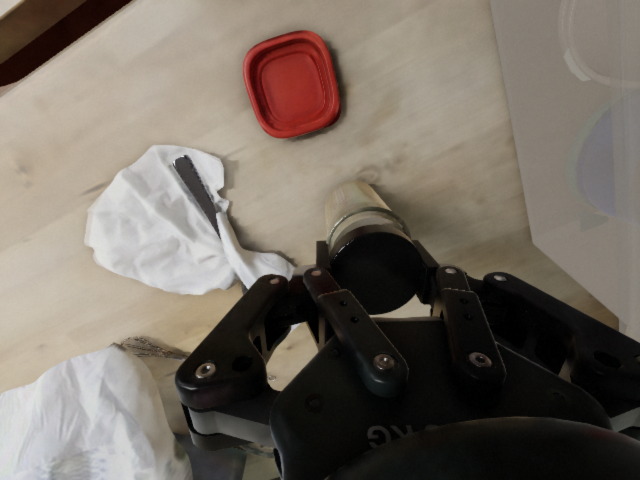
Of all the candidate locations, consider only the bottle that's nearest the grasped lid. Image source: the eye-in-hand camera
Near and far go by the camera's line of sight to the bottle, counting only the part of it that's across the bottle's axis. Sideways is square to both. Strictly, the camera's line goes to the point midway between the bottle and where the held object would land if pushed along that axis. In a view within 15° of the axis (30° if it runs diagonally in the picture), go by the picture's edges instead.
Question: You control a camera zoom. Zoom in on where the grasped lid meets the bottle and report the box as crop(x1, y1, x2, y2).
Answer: crop(310, 190, 460, 340)
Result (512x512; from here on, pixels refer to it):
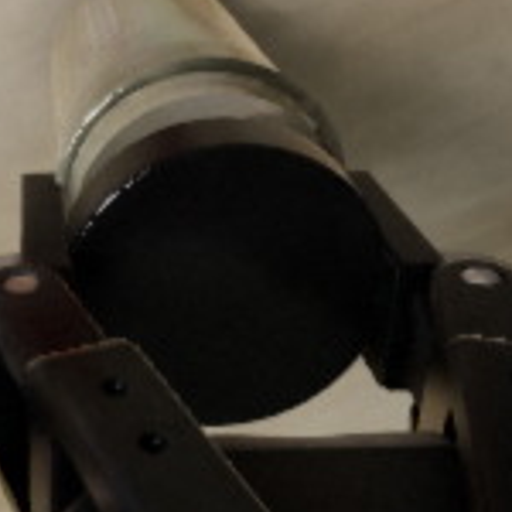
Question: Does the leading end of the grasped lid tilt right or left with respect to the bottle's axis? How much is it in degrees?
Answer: 0 deg
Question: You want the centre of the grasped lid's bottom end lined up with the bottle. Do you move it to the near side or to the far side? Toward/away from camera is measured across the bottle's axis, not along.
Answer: Near side
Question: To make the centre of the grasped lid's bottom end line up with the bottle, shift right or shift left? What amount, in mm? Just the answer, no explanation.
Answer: 2 mm right
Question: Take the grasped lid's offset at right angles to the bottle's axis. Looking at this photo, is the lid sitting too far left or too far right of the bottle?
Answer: It's sitting too far left.
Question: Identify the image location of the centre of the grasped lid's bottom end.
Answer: [212, 260]
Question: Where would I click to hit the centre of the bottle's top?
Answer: [209, 223]
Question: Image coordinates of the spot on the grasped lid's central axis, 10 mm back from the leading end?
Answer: [223, 292]
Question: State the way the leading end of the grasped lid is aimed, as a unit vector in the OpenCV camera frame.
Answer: [-0.01, -0.40, 0.92]
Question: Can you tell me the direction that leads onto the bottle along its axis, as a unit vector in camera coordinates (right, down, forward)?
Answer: [-0.01, -0.39, 0.92]
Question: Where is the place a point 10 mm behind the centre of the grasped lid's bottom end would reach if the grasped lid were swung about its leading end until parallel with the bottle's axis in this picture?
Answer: [224, 291]
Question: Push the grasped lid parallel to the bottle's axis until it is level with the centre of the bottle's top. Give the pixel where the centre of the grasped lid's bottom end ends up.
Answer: [208, 250]
